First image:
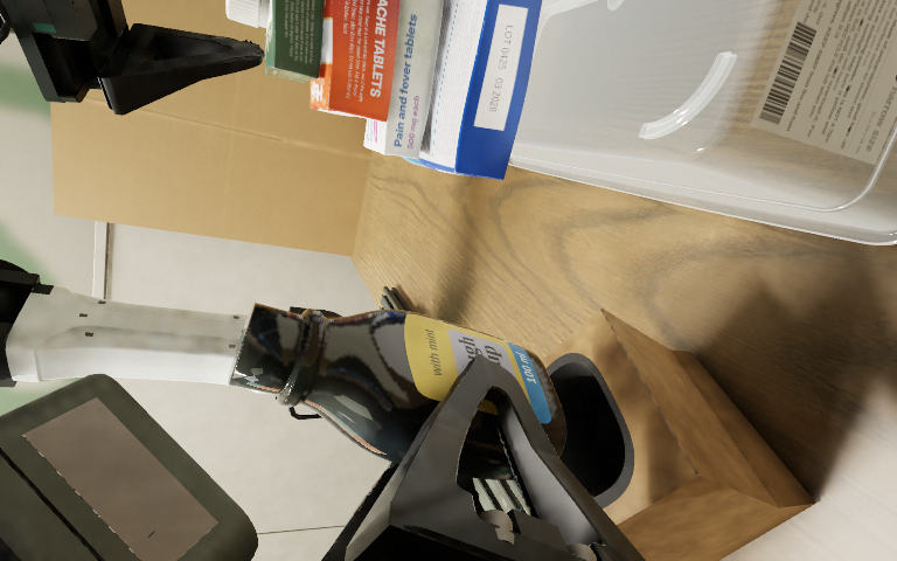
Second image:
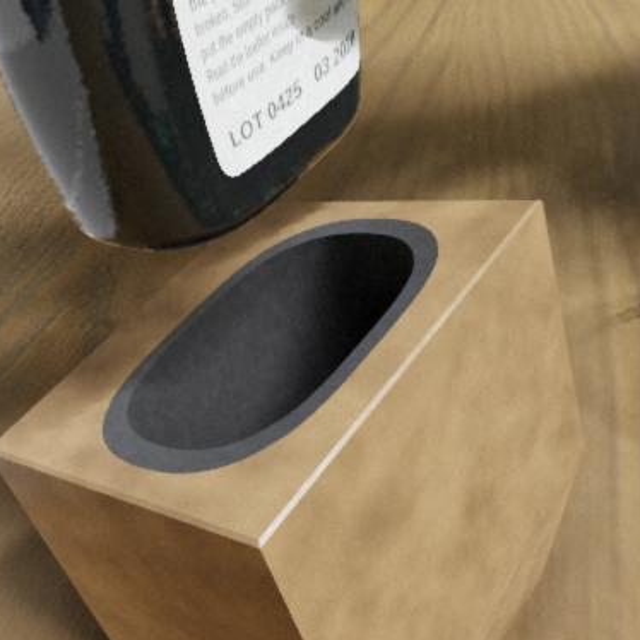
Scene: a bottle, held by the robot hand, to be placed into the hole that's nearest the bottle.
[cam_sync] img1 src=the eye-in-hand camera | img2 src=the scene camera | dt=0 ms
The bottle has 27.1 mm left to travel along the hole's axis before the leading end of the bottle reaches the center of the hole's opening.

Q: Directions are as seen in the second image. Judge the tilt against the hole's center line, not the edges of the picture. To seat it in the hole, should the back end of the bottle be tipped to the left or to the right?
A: left
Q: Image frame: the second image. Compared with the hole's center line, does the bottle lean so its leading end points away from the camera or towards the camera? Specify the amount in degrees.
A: 5.3 deg away
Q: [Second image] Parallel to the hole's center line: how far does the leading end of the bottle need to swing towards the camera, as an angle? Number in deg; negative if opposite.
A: 5.3
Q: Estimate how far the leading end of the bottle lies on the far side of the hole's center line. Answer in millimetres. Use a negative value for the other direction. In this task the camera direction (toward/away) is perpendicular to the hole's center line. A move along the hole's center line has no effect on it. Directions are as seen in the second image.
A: 2.4
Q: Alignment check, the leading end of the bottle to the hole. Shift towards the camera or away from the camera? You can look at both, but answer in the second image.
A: towards
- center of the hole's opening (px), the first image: [576, 424]
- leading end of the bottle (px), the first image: [533, 411]
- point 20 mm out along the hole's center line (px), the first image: [543, 410]
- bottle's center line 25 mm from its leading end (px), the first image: [478, 398]
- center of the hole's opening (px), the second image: [271, 329]
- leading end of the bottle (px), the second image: [224, 169]
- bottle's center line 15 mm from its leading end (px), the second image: [199, 70]
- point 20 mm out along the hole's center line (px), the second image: [230, 222]
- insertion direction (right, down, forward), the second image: [0.38, 0.76, 0.53]
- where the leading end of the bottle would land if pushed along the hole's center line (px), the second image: [280, 318]
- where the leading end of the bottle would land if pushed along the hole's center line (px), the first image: [580, 430]
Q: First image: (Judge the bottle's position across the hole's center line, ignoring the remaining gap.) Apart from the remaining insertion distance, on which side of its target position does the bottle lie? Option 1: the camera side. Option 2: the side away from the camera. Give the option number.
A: 1
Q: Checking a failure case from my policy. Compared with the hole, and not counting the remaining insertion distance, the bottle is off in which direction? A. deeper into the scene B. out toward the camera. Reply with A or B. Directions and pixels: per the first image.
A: B
